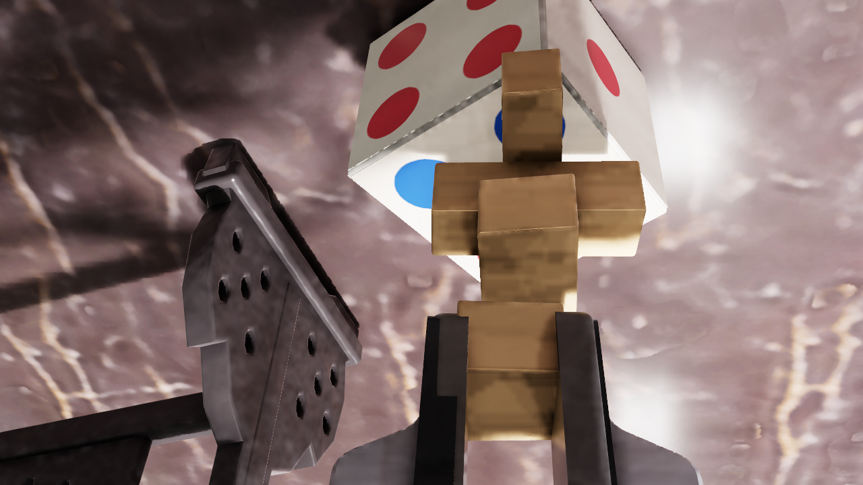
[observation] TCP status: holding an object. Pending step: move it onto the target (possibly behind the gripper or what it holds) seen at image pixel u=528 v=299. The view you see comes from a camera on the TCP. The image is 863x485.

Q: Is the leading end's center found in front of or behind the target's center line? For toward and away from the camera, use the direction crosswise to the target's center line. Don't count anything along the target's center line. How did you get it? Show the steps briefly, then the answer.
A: Leading end at [511, 336], target at [528, 299]
Gap along the axis ≈ 13.6 mm
Pushed straight on, it lands at [511, 279]
Its miss has a component of 19.5 px toward the viewer
Scale that way ≈ 3.64 px/mm
Offset = 19.5 / 3.64 = 5.4 mm
So: in front

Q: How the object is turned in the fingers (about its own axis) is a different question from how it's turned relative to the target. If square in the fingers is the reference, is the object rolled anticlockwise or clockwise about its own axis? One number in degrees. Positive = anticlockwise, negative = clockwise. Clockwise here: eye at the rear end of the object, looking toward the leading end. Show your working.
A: Across its leading end, its midline runs from [461, 337] to [562, 335]
Square in the fingers, that would run from [461, 335] to [562, 337]
So it's rolled about 3° anticlockwise
So: +3

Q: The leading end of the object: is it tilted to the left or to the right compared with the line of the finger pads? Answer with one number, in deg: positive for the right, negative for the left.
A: 0
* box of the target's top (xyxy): [477, 228, 578, 359]
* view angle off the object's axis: 50°
